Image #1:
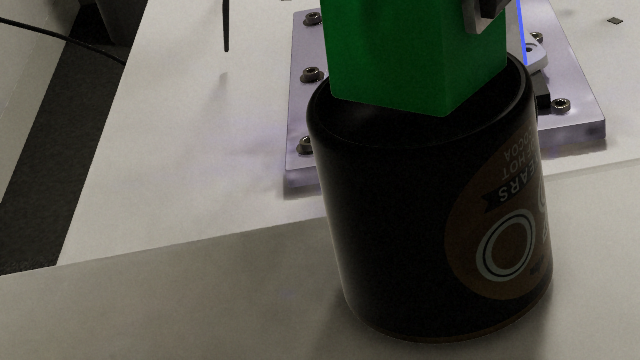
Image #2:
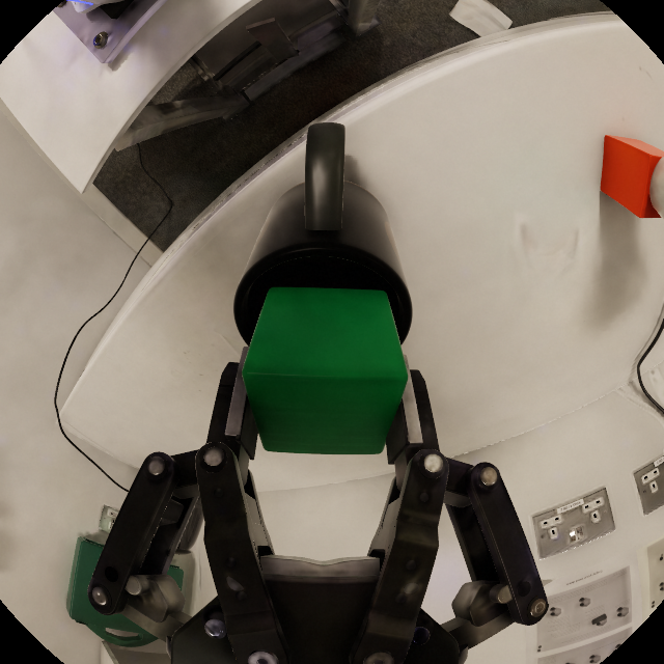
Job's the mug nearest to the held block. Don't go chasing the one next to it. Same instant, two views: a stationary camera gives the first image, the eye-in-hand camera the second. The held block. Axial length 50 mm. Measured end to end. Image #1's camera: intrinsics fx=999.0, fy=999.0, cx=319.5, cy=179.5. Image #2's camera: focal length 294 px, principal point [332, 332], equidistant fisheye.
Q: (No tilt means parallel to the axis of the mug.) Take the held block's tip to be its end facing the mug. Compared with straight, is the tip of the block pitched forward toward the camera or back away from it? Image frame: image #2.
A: The tip is pitched back away from the camera.
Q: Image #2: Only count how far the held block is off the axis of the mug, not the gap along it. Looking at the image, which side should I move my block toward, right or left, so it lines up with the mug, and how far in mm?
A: Left, 2.3 mm
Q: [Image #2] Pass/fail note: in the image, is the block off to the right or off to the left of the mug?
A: Off to the right
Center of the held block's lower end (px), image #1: [419, 82]
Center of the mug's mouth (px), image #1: [415, 90]
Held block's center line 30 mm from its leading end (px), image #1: [414, 7]
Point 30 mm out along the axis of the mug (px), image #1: [403, 19]
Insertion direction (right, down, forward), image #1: [0.20, 0.81, 0.55]
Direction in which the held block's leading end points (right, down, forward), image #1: [0.12, 0.87, 0.48]
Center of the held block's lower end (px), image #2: [326, 332]
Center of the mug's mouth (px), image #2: [321, 327]
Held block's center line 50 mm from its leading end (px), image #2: [324, 424]
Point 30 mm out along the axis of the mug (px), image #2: [318, 379]
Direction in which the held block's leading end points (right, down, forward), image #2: [0.00, -0.63, 0.78]
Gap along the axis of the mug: 3.6 mm
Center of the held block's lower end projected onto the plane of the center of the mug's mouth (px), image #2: [326, 327]
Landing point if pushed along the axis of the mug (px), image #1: [421, 90]
